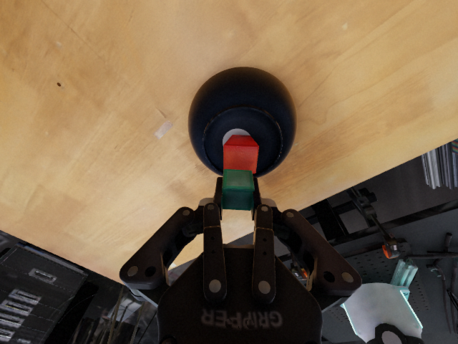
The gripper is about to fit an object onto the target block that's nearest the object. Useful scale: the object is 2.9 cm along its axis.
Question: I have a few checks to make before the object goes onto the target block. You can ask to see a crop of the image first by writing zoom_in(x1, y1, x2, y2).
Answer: zoom_in(190, 120, 290, 220)
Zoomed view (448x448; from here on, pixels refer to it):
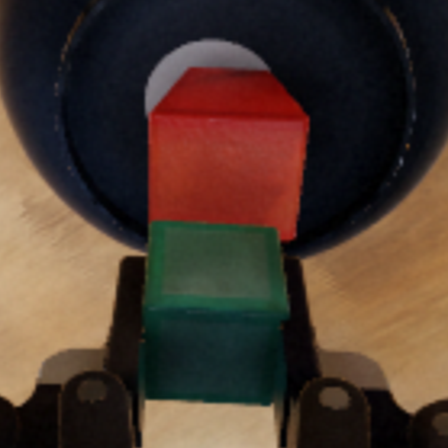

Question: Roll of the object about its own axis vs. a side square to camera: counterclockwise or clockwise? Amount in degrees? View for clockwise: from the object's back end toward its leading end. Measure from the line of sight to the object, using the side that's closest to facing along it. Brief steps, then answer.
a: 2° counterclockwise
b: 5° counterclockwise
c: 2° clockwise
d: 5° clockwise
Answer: Across its leading end, its midline runs from [147, 265] to [271, 272]
Square to the camera, that would run from [147, 269] to [272, 267]
So it's rolled about 5° clockwise
Final answer: d

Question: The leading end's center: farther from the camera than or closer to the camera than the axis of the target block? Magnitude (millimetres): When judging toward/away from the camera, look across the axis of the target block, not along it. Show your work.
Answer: Leading end at [209, 268], target block at [225, 181]
Gap along the axis ≈ 34.1 mm
Pushed straight on, it lands at [211, 190]
Its miss has a component of 8.9 px farther from the camera
Scale that way ≈ 3.22 px/mm
Offset = 8.9 / 3.22 = 2.8 mm
Final answer: Farther, 2.8 mm

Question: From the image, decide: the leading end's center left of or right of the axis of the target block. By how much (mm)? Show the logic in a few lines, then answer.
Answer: Leading end at [209, 268], target block at [225, 181]
Gap along the axis ≈ 34.1 mm
Pushed straight on, it lands at [211, 190]
Its miss has a component of 14.1 px left
Scale that way ≈ 3.81 px/mm
Offset = 14.1 / 3.81 = 3.7 mm
Final answer: Left, 3.7 mm

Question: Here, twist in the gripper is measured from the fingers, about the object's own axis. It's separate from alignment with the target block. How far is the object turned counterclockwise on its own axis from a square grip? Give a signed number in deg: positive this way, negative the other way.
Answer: -3

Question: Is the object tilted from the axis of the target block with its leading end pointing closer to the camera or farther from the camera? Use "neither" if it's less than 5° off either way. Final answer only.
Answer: neither

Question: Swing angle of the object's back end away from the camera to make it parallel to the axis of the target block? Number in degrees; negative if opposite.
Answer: -1
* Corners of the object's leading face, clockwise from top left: [149, 216], [279, 224], [264, 316], [145, 309]
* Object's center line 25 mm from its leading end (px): [211, 344]
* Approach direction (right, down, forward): [0.05, -0.58, 0.82]
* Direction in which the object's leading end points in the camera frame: [0.02, -0.59, 0.81]
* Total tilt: 2°
